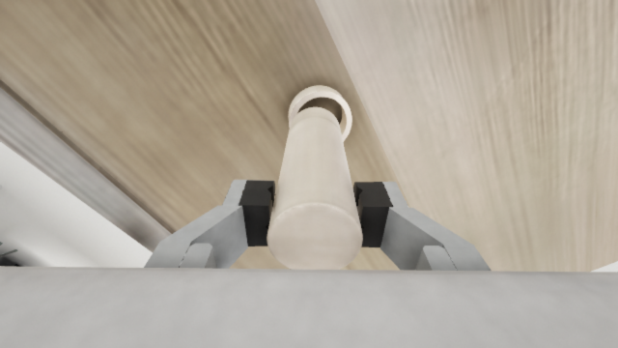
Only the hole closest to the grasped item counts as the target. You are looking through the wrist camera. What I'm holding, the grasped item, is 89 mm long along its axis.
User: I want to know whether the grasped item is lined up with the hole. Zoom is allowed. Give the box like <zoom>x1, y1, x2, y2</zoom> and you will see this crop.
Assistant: <zoom>240, 60, 440, 260</zoom>
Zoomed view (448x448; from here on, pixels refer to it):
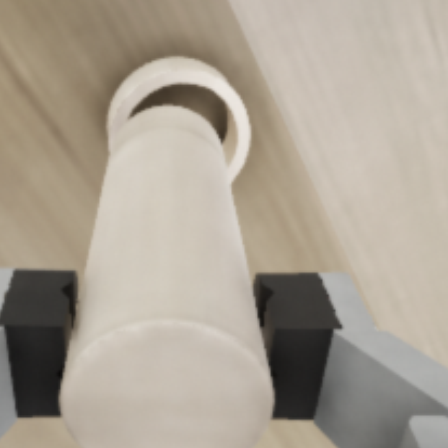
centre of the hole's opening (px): (180, 142)
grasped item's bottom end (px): (166, 160)
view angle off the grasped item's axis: 22°
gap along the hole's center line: 15.1 mm
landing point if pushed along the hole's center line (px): (160, 140)

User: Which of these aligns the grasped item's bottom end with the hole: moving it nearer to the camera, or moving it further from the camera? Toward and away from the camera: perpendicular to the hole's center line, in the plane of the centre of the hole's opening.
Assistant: further

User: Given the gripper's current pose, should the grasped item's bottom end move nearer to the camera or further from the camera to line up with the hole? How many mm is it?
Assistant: 2.4 mm further

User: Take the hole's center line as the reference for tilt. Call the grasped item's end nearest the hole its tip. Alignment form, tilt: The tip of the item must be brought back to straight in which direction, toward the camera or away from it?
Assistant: The tip must be brought back 2° toward the camera.

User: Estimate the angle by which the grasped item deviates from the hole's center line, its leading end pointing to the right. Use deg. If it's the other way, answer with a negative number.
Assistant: +6

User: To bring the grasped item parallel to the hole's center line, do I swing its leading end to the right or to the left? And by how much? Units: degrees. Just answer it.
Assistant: 6° left
